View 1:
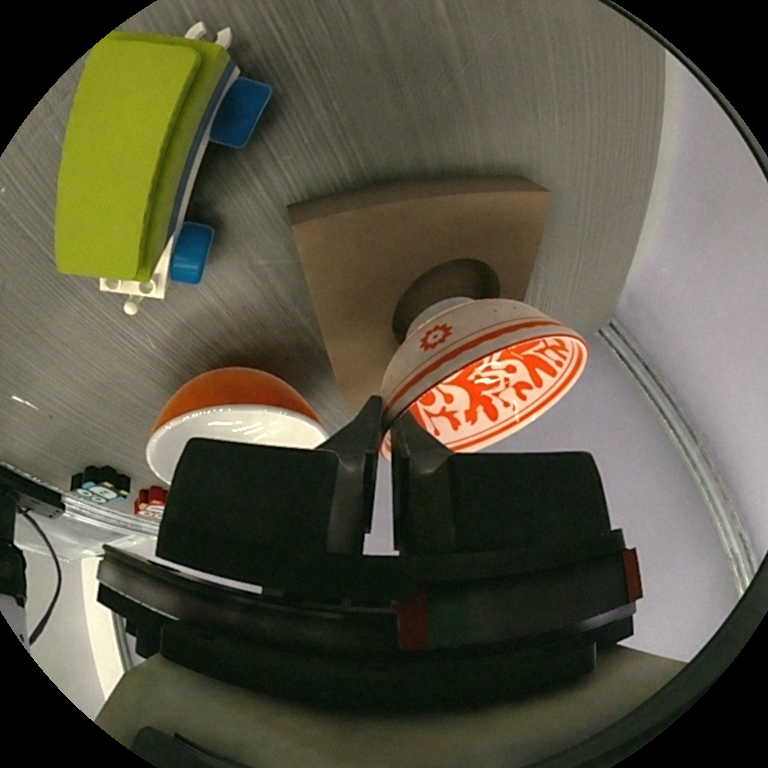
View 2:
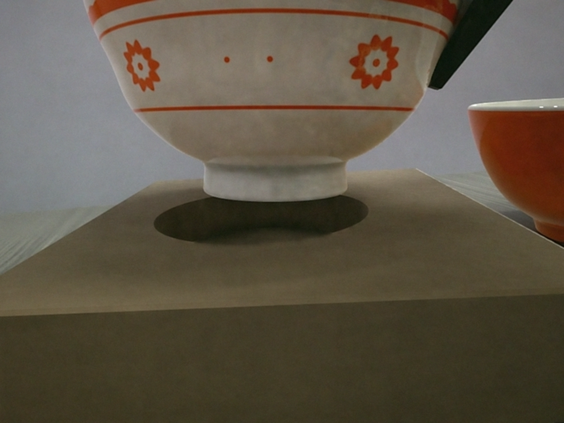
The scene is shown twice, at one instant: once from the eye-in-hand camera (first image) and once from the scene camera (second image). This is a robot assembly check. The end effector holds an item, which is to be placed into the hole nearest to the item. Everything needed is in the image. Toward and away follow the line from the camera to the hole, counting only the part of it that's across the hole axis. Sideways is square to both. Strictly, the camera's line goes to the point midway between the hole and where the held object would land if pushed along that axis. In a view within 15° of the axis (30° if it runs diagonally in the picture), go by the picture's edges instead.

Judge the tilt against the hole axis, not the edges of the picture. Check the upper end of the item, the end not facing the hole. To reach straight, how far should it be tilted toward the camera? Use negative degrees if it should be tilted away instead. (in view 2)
3°

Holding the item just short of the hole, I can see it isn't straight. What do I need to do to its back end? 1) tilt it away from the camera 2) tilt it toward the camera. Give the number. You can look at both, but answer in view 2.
2

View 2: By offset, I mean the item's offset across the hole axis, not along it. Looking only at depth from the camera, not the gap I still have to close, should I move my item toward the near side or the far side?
Toward the near side.

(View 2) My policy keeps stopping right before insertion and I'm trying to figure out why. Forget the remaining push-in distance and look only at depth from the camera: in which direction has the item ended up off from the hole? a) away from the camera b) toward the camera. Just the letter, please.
a

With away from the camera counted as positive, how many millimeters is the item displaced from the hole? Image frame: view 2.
7.9 mm

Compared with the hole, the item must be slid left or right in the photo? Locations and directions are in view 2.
Left

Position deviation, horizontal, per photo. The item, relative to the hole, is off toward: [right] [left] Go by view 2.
Right

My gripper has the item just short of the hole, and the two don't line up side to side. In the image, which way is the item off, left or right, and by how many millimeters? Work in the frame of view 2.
Right, 5.2 mm

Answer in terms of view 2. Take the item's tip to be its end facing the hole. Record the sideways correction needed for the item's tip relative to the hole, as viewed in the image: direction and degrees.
Right, 3°
